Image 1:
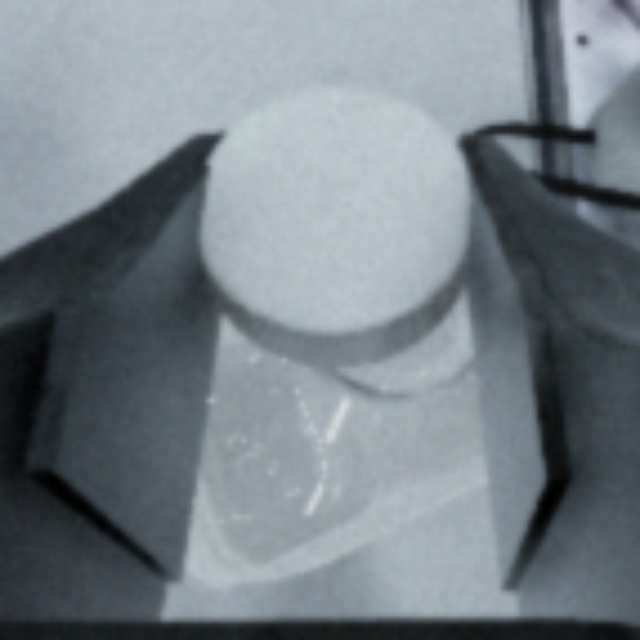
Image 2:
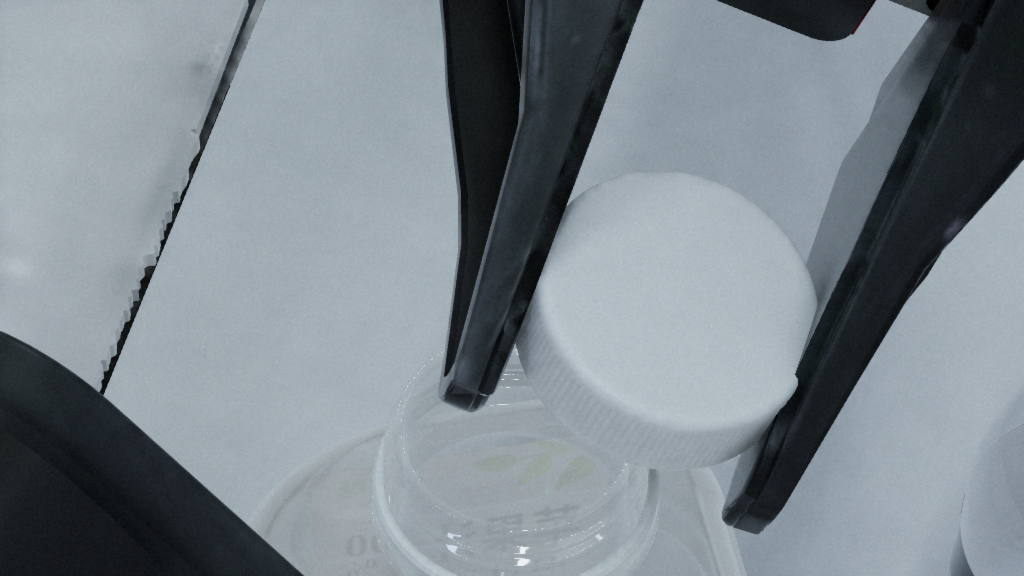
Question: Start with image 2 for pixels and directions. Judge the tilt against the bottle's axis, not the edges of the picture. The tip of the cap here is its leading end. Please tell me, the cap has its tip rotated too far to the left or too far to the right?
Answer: Too far to the left.
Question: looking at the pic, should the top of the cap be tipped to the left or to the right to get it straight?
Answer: left
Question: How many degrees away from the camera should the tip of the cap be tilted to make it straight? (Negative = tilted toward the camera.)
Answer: -9°
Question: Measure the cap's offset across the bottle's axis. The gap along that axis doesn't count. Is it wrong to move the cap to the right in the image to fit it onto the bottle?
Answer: Yes
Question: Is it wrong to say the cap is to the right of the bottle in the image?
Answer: No
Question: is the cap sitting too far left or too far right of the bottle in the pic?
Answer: too far right
